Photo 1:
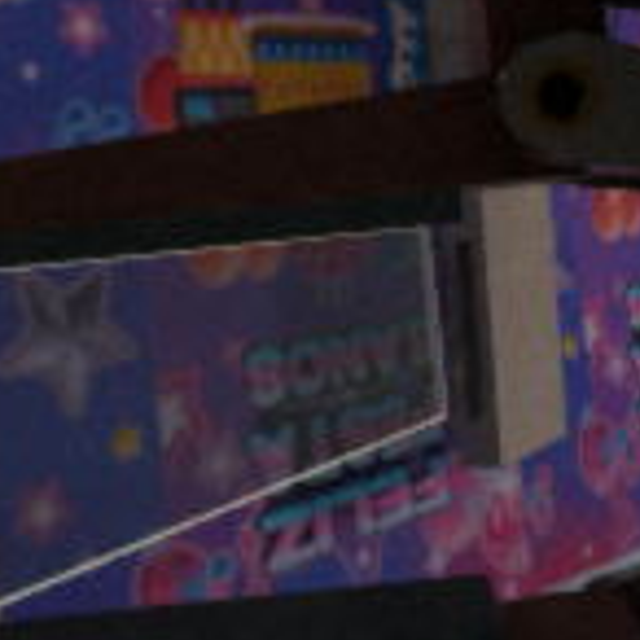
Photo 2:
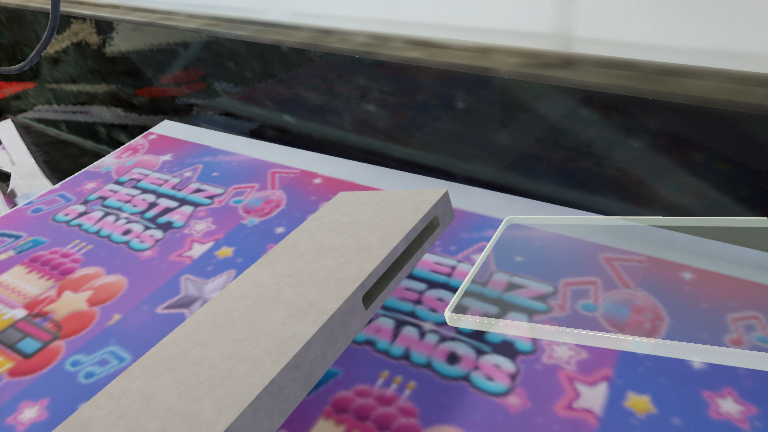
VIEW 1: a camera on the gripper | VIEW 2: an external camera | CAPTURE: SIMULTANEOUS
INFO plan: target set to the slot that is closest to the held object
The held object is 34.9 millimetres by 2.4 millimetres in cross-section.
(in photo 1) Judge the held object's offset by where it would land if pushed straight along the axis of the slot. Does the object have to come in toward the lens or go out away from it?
out

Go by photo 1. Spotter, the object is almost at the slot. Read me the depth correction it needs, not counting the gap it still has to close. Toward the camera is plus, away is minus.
-3.5 mm

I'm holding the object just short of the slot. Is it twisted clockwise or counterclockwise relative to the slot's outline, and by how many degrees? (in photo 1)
Counterclockwise, 1.7 degrees.

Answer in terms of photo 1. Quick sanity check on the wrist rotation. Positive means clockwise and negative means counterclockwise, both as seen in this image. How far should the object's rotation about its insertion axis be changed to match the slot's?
1.7°

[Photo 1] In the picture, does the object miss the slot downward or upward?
It misses upward in the picture.
